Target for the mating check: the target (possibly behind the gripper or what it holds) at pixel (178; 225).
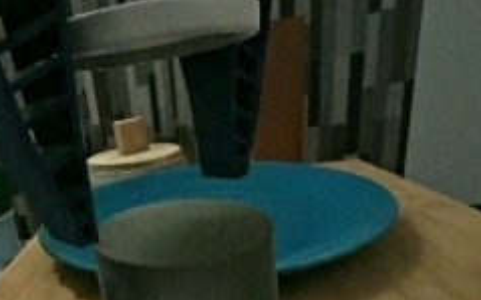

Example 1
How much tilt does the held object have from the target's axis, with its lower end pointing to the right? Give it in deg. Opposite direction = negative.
-0.1
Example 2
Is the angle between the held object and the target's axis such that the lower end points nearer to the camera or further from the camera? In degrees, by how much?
0.7 deg nearer
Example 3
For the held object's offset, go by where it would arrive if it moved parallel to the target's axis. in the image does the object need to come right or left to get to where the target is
right
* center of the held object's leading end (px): (143, 55)
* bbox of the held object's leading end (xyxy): [35, 29, 258, 74]
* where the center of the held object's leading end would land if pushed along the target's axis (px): (163, 224)
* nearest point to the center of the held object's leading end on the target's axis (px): (160, 51)
